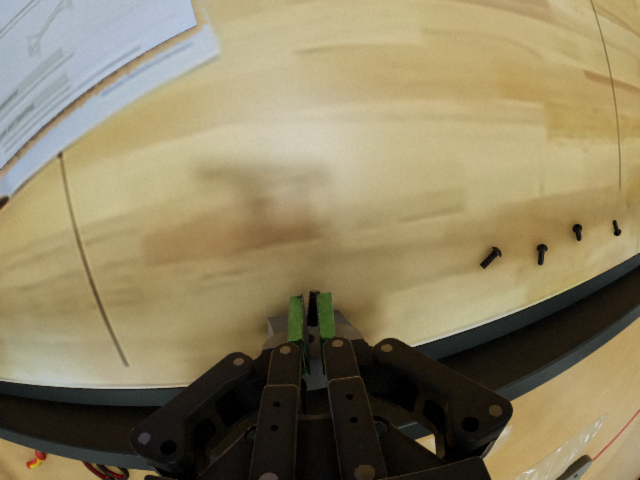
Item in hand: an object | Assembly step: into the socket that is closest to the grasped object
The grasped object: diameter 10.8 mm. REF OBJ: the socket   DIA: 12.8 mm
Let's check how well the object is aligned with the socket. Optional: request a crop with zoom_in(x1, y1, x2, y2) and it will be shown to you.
zoom_in(240, 270, 350, 380)
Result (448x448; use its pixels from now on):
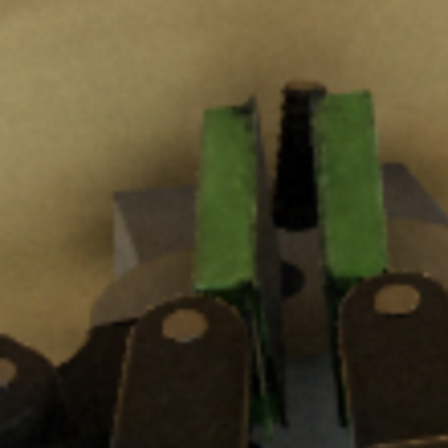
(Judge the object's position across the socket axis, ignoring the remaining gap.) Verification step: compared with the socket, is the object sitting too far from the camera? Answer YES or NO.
NO
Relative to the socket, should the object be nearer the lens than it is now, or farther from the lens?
Farther
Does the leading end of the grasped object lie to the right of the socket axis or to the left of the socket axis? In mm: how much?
4 mm right
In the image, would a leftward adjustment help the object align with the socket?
Yes
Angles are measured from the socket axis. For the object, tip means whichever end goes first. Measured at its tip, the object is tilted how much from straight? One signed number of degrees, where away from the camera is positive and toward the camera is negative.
-7°
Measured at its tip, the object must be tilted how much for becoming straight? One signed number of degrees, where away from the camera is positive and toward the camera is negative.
+7°
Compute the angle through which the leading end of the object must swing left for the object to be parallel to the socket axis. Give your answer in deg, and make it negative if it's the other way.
-2
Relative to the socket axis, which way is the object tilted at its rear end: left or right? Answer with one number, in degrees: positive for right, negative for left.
2
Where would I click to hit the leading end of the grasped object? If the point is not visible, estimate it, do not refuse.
(293, 224)
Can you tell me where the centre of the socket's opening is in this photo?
(260, 278)
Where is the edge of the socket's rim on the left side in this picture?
(216, 276)
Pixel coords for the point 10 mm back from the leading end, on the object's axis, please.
(298, 153)
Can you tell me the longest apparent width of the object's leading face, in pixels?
70
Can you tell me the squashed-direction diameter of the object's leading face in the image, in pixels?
27
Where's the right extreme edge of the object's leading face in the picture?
(329, 226)
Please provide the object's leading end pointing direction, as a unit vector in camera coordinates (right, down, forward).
[-0.08, 0.99, 0.11]
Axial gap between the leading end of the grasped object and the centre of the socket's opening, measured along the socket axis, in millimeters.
14 mm
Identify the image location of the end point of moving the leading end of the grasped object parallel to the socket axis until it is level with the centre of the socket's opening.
(289, 308)
